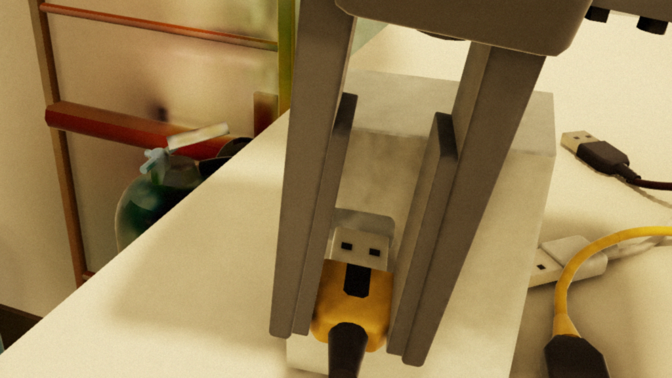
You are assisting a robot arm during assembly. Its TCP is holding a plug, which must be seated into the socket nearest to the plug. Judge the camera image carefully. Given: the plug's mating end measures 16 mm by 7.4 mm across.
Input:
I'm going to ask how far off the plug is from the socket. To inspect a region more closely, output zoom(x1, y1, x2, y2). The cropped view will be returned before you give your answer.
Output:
zoom(230, 128, 480, 378)
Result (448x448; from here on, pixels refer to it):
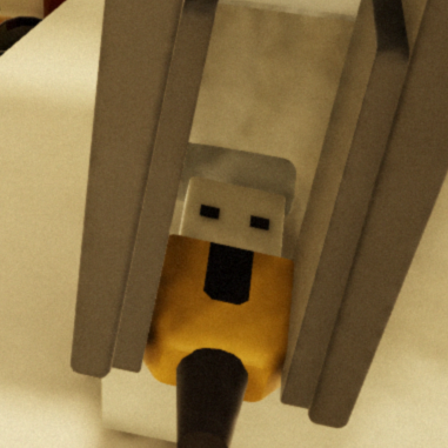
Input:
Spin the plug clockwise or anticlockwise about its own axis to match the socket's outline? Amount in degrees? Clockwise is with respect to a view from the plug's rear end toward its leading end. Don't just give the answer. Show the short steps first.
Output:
Across its leading end, its midline runs from (187, 187) to (282, 208)
Matched to the socket, that would run from (186, 194) to (283, 202)
So it's rolled about 10° clockwise
So: anticlockwise, 10°
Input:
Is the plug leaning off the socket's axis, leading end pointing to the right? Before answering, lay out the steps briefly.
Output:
Leading end at (235, 198)
30 mm back along its center line: (211, 380)
If it were straight, that would be at (174, 351)
The difference has a component of 45.4 px to the right
At about 9.6 px/mm, that's 45.4 / 9.6 = 4.7 mm
Its rear end leans asin(4.7 / 30) = 9° that way, so its leading end points to the left
So: no
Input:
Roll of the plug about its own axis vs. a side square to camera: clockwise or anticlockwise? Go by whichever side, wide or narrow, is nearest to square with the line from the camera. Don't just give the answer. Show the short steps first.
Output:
Across its leading end, its midline runs from (187, 187) to (282, 208)
Square to the camera, that would run from (187, 191) to (283, 204)
So it's rolled about 6° clockwise
So: clockwise
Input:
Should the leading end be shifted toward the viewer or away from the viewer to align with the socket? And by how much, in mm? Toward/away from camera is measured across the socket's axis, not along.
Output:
toward, 0.2 mm
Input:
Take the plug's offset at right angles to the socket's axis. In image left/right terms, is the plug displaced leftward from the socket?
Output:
No
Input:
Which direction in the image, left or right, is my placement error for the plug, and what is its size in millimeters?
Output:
Right, 2.0 mm
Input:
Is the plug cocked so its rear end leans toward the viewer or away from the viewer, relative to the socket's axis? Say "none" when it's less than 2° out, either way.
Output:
away
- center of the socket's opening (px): (225, 178)
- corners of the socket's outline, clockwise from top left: (159, 137), (297, 159), (291, 220), (157, 197)
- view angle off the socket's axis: 34°
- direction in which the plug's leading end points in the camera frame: [0.11, -0.58, 0.81]
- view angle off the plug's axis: 40°
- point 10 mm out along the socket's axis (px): (207, 222)
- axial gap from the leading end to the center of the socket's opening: 2.9 mm
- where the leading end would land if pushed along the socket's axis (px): (239, 186)
